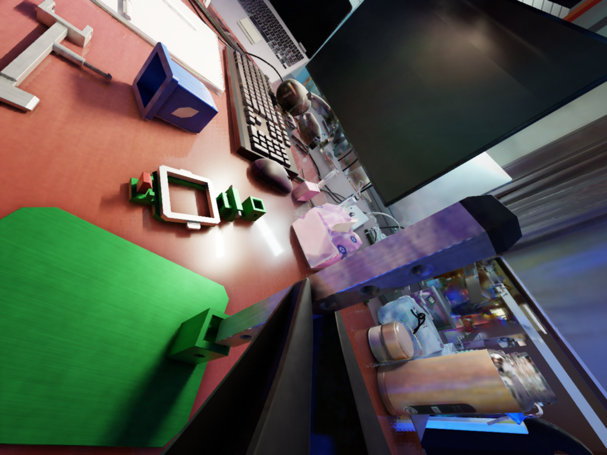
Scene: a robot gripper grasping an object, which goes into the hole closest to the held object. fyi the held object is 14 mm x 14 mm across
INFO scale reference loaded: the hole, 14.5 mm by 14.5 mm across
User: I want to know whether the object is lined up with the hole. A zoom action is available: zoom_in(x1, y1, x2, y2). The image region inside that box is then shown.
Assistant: zoom_in(180, 290, 280, 390)
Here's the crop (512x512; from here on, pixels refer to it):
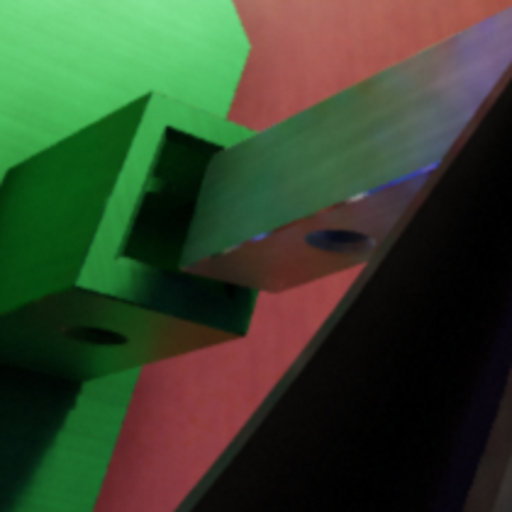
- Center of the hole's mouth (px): [198, 210]
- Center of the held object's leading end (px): [233, 228]
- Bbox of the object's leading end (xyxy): [172, 164, 287, 294]
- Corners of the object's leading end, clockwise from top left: [204, 164], [287, 189], [263, 294], [172, 271]
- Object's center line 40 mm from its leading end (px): [419, 149]
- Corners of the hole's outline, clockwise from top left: [167, 130], [267, 168], [230, 292], [119, 258]
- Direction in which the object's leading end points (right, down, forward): [-0.72, 0.49, 0.49]
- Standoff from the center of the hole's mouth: 1.3 mm
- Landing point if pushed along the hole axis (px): [228, 230]
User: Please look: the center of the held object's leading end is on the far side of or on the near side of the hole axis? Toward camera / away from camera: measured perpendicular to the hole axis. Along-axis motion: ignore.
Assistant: Far side
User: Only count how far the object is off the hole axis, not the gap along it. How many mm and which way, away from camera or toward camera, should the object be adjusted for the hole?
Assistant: 3.4 mm toward the camera.
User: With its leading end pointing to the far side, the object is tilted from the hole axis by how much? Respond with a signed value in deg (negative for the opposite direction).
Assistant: 0
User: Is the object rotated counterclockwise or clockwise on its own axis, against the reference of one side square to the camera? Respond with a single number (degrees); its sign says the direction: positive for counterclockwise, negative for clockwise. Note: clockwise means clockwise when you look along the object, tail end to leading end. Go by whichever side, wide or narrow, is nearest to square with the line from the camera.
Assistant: -33
